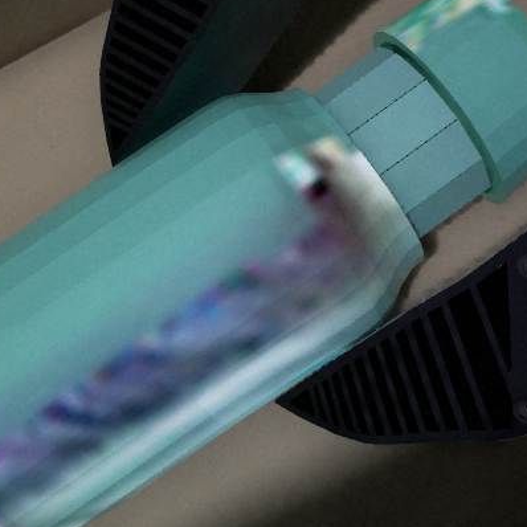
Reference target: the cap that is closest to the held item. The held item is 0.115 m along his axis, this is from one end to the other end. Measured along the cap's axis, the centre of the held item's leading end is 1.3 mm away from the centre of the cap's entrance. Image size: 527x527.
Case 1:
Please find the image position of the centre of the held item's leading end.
(431, 119)

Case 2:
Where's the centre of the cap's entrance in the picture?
(436, 118)

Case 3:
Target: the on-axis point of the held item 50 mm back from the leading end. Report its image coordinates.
(218, 273)

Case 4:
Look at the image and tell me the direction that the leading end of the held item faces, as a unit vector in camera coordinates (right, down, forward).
[0.81, -0.59, 0.00]

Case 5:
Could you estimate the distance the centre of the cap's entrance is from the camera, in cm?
19.2 cm

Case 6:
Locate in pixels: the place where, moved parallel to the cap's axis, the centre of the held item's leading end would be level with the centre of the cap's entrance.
(436, 115)

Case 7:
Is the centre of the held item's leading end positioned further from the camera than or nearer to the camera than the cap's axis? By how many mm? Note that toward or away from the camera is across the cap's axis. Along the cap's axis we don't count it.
Nearer, 1 mm

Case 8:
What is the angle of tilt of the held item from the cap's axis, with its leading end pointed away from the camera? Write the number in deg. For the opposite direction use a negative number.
0

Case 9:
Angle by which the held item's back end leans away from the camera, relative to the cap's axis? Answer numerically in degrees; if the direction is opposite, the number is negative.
0

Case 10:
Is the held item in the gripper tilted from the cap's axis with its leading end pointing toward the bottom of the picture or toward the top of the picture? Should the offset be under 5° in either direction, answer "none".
none

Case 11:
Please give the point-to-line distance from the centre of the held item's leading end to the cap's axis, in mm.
2 mm
